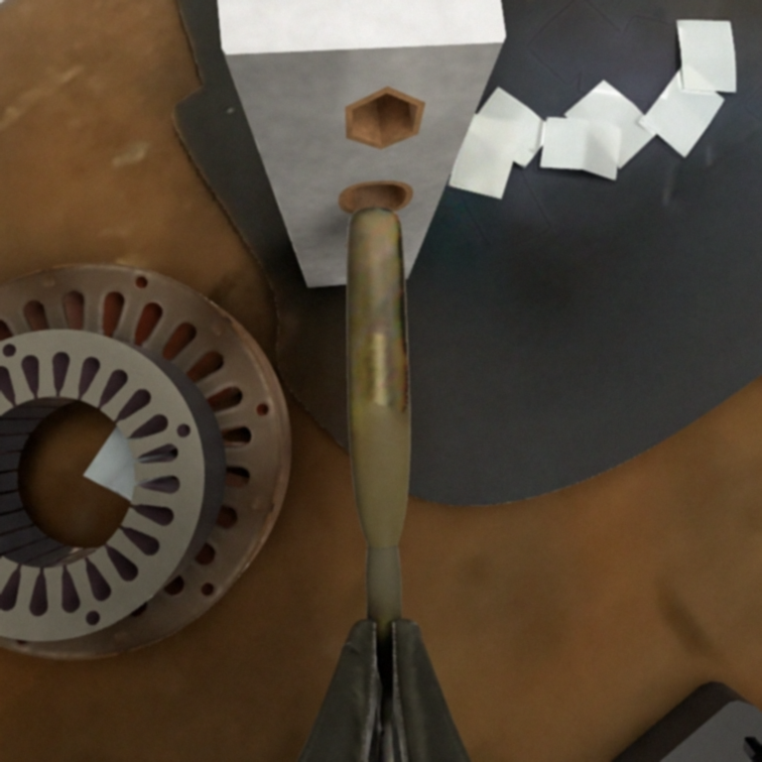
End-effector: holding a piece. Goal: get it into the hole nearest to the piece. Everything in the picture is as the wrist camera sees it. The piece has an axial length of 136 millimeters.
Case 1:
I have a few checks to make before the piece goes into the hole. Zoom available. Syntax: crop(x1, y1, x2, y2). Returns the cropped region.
crop(260, 120, 540, 400)
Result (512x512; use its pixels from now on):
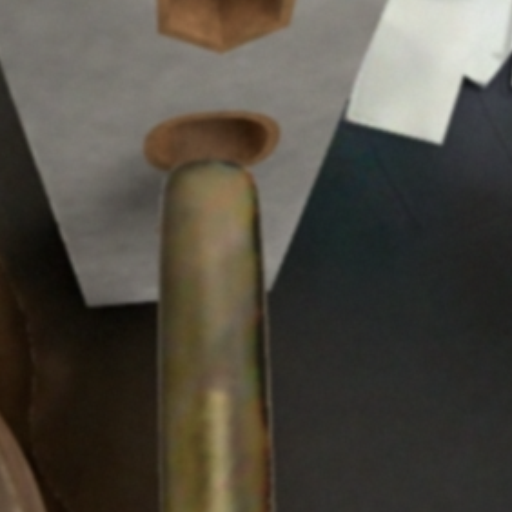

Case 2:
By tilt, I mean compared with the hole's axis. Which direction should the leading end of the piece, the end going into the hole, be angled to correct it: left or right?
left

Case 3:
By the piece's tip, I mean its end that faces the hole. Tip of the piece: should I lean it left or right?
Left.

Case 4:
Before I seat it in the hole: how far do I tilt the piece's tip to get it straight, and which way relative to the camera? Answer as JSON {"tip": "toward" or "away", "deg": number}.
{"tip": "away", "deg": 3}

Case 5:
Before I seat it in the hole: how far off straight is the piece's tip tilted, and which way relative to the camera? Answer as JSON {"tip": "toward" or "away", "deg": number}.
{"tip": "toward", "deg": 3}

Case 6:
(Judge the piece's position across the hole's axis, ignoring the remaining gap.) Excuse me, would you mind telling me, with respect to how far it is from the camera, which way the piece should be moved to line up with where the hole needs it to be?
Farther from the camera

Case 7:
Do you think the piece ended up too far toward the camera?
Yes

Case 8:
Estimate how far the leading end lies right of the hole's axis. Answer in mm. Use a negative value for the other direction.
-1

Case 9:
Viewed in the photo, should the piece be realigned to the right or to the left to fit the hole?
Right
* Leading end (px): (209, 170)
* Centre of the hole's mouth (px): (211, 144)
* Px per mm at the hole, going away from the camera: 4.1
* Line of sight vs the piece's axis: 67°
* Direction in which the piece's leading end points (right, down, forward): [-0.02, -1.00, 0.02]
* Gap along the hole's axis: 4 mm
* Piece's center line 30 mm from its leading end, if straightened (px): (236, 415)
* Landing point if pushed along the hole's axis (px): (205, 138)
